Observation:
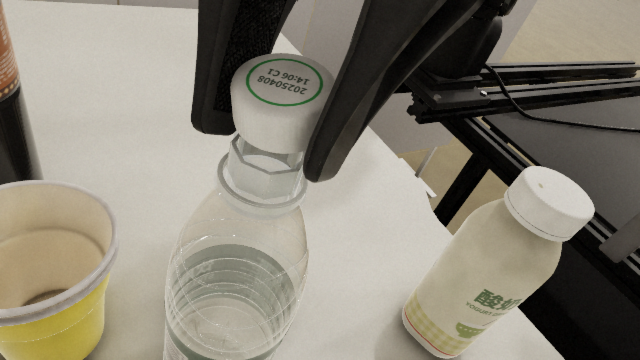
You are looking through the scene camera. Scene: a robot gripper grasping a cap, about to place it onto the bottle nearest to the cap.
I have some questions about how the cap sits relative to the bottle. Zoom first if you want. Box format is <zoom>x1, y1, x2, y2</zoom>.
<zoom>190, 50, 340, 200</zoom>
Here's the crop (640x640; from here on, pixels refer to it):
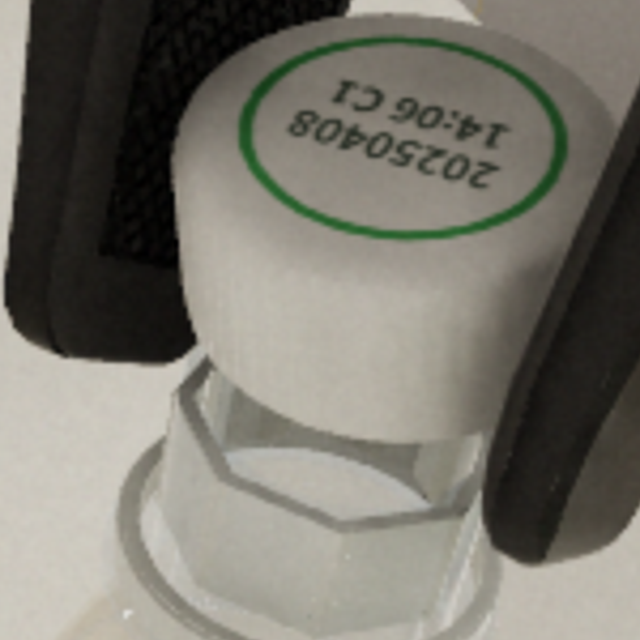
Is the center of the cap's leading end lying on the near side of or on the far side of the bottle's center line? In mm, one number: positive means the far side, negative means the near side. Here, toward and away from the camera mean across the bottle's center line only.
2.8
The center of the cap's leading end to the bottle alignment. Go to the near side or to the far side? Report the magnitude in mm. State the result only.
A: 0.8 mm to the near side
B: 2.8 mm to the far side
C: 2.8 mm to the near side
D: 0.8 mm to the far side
C
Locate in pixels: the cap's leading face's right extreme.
[610, 319]
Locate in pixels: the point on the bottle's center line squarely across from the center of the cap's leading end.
[371, 305]
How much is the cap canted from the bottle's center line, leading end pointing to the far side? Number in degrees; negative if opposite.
9.1
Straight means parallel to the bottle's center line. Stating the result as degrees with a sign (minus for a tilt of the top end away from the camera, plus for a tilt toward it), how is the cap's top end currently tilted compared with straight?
+9.1°
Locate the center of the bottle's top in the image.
[345, 411]
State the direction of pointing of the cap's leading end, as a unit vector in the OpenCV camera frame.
[-0.09, 0.63, 0.77]
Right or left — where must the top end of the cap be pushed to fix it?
It must be pushed to the right.
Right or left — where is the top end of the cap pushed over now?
It is pushed over to the left.
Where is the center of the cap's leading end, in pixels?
[400, 291]
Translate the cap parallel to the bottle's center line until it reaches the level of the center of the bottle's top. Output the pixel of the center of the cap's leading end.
[373, 395]
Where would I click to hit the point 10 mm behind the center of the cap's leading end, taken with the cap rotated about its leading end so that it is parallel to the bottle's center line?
[430, 175]
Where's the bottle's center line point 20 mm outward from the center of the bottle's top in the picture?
[400, 188]
